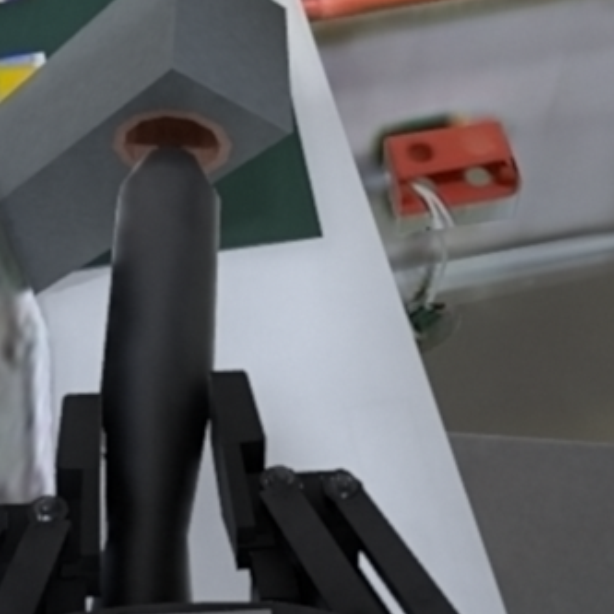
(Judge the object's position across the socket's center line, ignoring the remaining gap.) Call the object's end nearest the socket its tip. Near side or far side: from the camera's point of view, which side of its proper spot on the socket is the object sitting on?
Near side
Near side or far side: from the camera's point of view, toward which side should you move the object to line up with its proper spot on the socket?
Far side
